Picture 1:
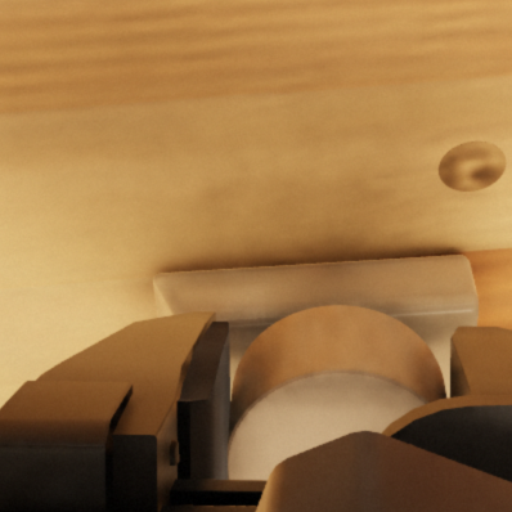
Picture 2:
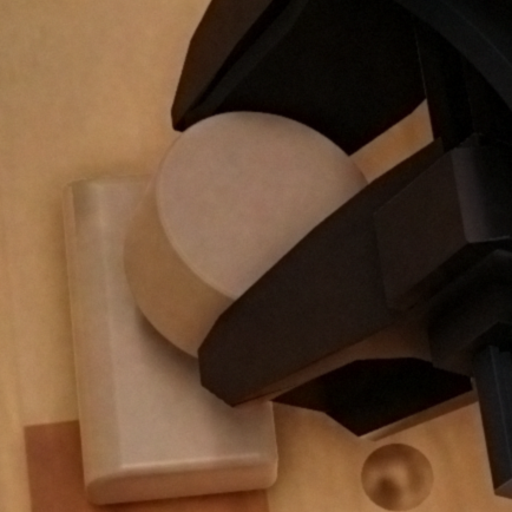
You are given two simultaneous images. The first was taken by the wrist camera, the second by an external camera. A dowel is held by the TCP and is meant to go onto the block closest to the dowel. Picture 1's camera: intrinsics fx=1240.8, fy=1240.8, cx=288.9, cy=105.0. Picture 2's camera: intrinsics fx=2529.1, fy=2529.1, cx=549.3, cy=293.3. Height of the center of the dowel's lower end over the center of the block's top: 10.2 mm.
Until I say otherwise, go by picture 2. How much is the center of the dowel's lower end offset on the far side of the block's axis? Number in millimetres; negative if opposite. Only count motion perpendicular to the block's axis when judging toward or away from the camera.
1

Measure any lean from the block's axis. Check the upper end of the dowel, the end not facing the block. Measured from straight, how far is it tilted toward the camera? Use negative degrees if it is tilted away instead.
-6°

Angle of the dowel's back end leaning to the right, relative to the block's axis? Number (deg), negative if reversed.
17

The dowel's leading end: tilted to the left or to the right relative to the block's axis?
left
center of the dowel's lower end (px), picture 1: (338, 394)
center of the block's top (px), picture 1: (330, 366)
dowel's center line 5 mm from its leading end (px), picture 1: (339, 418)
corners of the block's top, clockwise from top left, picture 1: (177, 326), (482, 306), (470, 402), (189, 422)
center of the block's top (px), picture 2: (172, 314)
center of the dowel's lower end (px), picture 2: (233, 272)
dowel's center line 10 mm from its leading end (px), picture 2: (259, 228)
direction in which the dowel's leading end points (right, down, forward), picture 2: [-0.40, 0.50, 0.77]
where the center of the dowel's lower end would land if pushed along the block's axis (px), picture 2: (233, 309)
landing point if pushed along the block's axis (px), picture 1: (330, 331)

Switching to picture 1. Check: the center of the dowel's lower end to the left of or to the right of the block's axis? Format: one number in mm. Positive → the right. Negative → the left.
1

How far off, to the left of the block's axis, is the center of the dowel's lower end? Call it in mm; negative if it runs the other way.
-1
